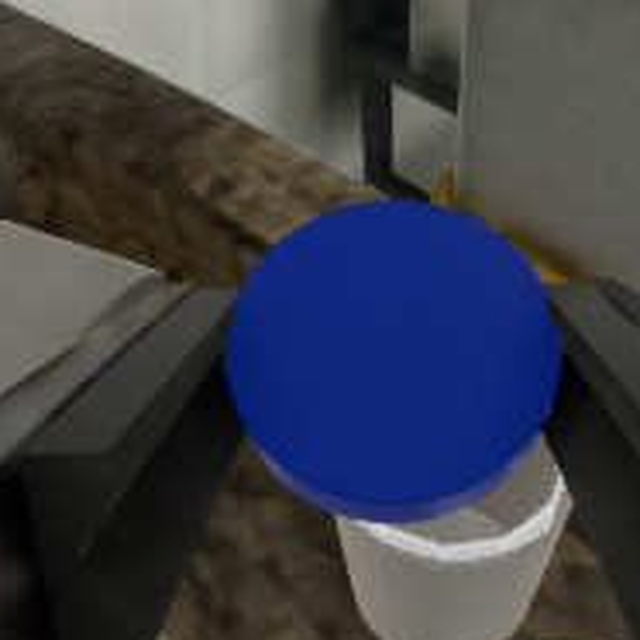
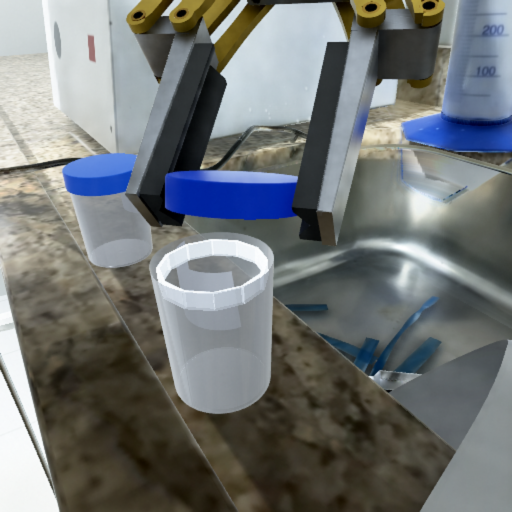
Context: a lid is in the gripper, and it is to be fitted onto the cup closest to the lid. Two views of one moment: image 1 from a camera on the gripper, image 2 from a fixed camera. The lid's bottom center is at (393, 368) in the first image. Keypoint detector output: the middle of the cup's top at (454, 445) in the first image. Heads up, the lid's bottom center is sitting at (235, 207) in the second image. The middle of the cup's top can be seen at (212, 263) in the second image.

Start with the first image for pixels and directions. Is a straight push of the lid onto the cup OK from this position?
No. Swing the lid's top 15 degrees to the far side, pivoting on its bottom. Shift the lid 9.7 mm right. Then push it straight on.
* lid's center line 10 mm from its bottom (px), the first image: (393, 339)
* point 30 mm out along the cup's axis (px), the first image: (463, 327)
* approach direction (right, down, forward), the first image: [-0.02, 0.50, 0.87]
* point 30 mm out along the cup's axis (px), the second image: (204, 183)
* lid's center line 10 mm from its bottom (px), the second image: (236, 176)
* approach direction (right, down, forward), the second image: [0.04, 0.88, 0.48]
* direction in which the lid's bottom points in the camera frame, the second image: [-0.04, 0.97, 0.24]
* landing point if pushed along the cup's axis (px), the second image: (239, 265)
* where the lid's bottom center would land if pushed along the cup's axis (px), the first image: (395, 451)
